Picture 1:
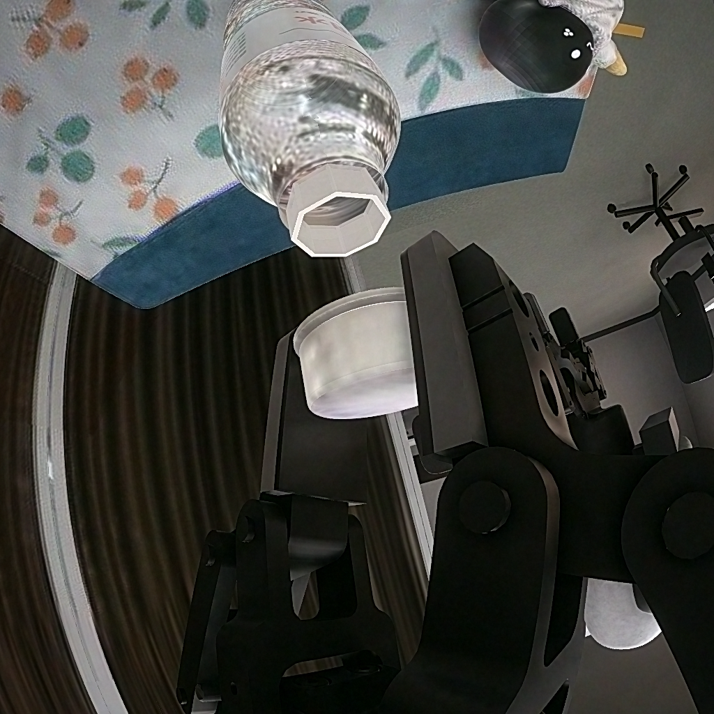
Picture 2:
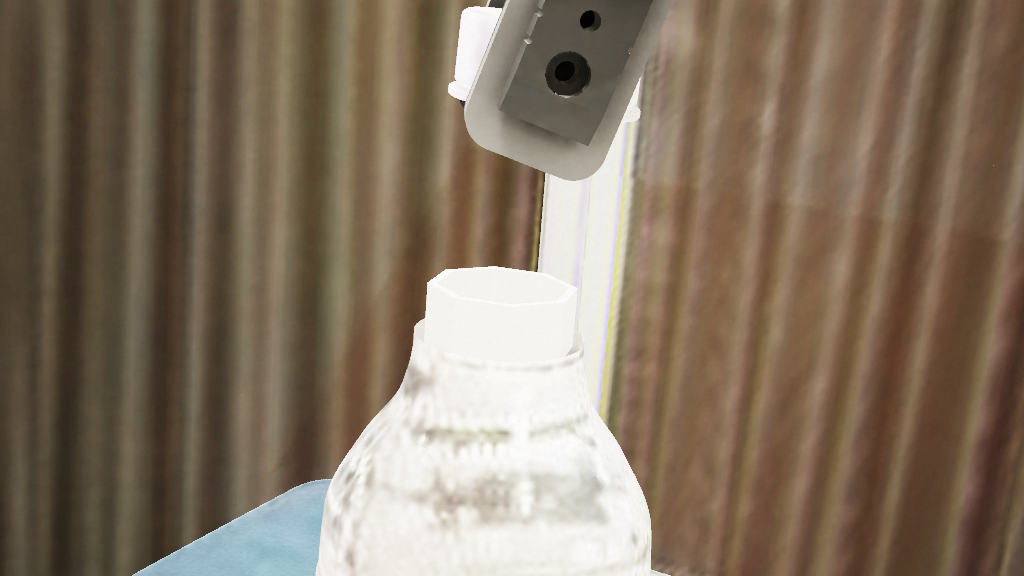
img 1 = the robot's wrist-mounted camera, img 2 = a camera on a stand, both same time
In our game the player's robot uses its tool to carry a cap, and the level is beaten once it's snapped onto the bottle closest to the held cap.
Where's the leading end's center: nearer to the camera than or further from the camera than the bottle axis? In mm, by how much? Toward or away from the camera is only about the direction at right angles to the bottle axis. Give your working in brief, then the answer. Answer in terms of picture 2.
Picture 2: leading end at [543, 105], bottle at [503, 285]
Picture 1: leading end at [373, 331], bottle at [341, 227]
Let g be the gap along the axis, d the offset away from picture 2's camera, and s the offset to the right in picture 2
s ≈ 4.3 mm
In picture 2 it looks 29.8 mm out along the axis: 0.96 g + 0.26 d = 29.8
In picture 1 it looks 0.3 mm across the axis (right is positive): -0.86 d - 0.51 s = 0.3
Solving: g = 31.8 mm, d = -2.9 mm
Answer: nearer, 2.9 mm
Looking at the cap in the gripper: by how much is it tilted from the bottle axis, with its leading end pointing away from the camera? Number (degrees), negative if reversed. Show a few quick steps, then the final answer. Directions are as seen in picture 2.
Leading end at [543, 105]
10 mm back along its center line: [552, 43]
If it were straight, that would be at [548, 43]
The difference has a component of 0.1 px further from the camera
At about 0.54 px/mm, that's 0.1 / 0.54 = 0.2 mm
Its tail end leans asin(0.2 / 10) = 1° that way, so its leading end points nearer to the camera
Answer: -1
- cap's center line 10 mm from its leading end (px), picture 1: [383, 378]
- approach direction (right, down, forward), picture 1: [-0.24, -0.91, 0.33]
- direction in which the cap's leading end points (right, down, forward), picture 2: [-0.13, 0.96, 0.25]
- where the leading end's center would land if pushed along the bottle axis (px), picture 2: [528, 291]
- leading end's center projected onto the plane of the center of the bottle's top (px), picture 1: [338, 214]
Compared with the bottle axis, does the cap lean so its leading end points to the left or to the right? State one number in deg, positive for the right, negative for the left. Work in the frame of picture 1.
3
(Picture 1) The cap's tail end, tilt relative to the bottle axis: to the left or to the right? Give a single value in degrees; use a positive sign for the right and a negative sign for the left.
-3
